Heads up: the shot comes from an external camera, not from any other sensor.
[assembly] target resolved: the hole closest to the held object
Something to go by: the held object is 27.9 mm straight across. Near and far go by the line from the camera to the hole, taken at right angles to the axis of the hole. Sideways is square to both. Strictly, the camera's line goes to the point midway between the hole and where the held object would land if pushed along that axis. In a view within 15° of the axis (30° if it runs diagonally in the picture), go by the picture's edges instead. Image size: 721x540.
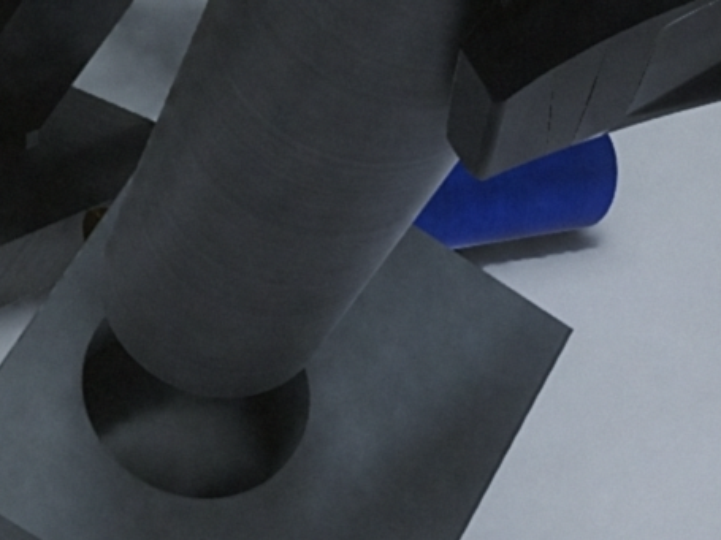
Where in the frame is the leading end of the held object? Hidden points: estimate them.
[214, 291]

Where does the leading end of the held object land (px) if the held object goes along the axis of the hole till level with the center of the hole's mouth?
[188, 334]

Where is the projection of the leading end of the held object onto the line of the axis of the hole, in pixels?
[224, 347]

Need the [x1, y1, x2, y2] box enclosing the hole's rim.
[81, 281, 309, 499]

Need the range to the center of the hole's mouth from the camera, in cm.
25.6 cm

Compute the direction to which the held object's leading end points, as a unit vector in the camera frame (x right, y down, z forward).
[-0.33, 0.31, 0.89]

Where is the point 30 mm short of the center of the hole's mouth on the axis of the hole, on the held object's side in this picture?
[257, 295]

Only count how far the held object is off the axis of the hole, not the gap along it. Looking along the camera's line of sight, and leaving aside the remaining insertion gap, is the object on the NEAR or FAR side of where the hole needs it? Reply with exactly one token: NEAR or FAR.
FAR

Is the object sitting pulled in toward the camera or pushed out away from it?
Pushed out away from the camera, 5.6 mm.

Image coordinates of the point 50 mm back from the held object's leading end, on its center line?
[327, 95]

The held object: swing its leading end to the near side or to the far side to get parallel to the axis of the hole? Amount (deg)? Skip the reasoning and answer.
near side, 1°

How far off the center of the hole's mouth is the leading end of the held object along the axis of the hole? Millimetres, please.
13.9 mm

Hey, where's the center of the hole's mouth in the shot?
[197, 388]
